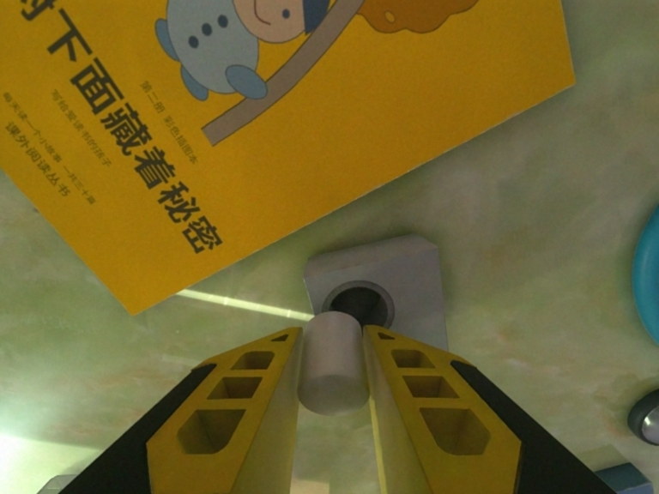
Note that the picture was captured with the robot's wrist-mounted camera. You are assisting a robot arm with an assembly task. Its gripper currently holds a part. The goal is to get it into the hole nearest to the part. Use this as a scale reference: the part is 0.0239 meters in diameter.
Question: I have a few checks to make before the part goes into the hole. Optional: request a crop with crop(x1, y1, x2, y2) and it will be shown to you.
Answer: crop(210, 240, 410, 440)
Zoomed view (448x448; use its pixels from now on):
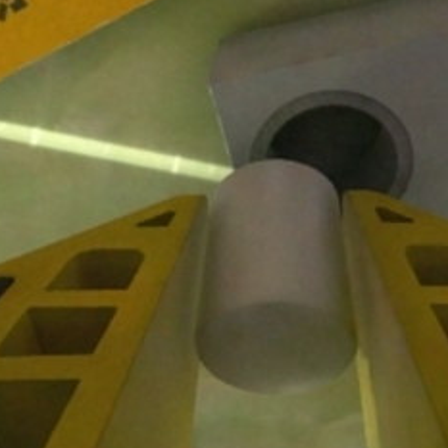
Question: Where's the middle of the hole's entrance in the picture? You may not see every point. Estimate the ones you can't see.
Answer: (331, 165)
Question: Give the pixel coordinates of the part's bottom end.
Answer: (275, 207)
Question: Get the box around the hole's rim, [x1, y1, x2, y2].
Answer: [264, 104, 398, 221]
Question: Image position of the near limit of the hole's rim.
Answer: (326, 104)
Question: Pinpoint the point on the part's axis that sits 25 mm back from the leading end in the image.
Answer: (276, 346)
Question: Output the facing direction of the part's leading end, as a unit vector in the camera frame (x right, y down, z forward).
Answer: [0.01, -0.47, 0.88]
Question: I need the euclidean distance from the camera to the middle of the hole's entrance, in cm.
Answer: 10.0 cm
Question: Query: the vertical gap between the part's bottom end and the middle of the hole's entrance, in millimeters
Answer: 3 mm
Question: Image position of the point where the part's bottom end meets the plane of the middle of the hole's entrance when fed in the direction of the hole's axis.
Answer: (275, 196)
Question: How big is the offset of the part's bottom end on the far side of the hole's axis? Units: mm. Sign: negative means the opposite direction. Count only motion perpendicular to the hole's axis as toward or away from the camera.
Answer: +6
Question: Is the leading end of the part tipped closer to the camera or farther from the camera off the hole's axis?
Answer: closer
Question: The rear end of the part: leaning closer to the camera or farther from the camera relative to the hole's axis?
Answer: farther
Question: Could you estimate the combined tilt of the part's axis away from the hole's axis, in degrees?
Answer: 11°
